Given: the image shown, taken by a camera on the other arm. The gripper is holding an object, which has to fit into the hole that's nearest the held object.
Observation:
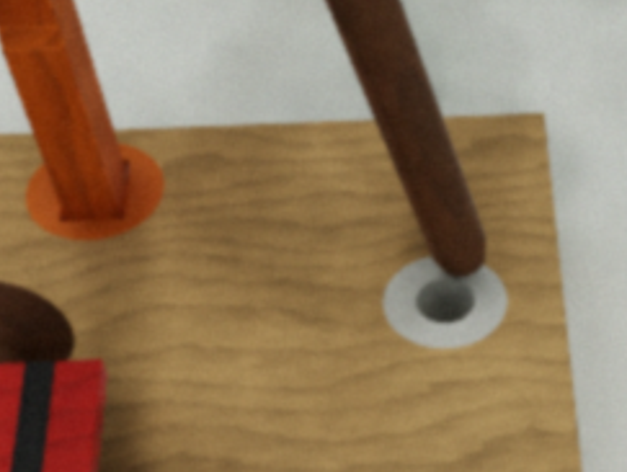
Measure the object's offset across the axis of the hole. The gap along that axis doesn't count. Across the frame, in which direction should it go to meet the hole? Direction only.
left
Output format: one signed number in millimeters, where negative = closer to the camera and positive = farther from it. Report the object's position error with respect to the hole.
6.7
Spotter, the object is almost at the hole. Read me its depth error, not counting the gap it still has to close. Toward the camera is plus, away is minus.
-6.7 mm
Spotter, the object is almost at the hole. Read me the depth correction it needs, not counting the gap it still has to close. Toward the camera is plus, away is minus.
+6.7 mm
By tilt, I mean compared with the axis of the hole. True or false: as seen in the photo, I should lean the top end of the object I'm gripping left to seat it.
False
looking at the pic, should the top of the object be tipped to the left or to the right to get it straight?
right
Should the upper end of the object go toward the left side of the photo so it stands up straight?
No
